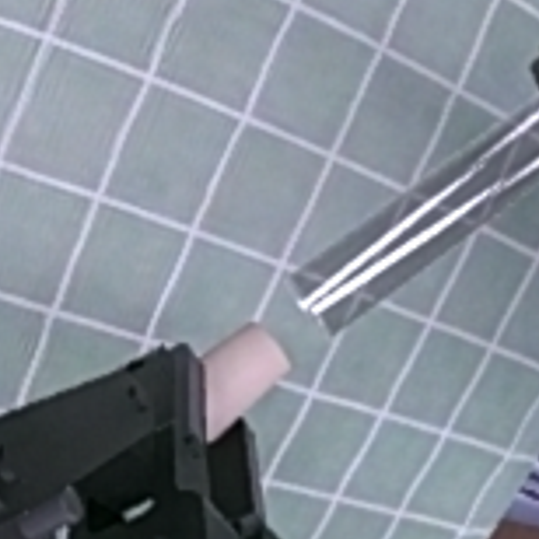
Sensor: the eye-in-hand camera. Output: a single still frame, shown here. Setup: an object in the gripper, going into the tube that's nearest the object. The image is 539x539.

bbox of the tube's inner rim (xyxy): [285, 282, 326, 337]
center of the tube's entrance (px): (305, 310)
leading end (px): (272, 343)
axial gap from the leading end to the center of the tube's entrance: 11.7 mm

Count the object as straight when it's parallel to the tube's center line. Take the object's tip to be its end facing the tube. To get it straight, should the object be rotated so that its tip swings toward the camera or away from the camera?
Toward the camera

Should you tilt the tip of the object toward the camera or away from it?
toward
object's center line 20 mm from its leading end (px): (209, 393)
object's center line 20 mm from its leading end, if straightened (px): (207, 391)
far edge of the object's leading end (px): (269, 346)
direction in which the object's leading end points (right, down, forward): [0.78, -0.62, 0.10]
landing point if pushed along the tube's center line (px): (310, 316)
